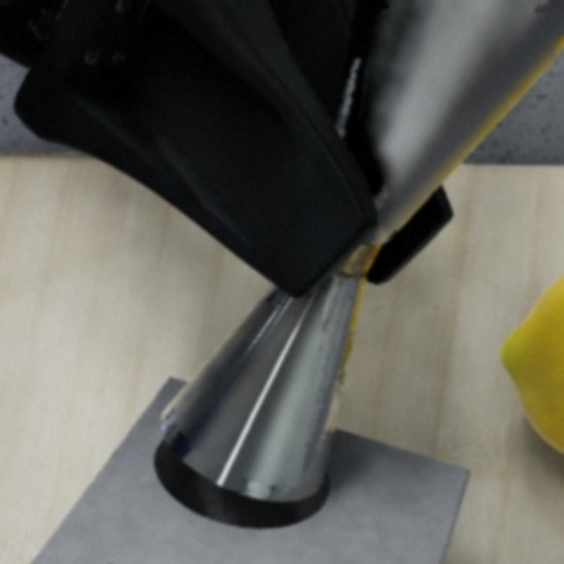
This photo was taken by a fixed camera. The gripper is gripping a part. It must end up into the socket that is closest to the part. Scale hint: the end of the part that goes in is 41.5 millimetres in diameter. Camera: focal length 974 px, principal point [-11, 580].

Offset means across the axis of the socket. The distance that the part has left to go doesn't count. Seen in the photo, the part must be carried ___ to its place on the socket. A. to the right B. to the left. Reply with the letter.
A
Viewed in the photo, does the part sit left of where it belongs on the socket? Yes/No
Yes
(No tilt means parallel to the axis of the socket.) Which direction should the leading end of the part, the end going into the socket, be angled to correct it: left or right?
right
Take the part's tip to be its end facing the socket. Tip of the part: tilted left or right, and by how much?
Left by 10.1°
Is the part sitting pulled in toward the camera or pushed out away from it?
Pushed out away from the camera, 1.4 mm.
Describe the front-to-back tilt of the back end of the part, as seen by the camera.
Leaning away from the camera
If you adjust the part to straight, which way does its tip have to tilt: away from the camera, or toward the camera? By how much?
Away from the camera, 6.1 degrees
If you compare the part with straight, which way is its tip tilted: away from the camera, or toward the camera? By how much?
Toward the camera, 6.1 degrees
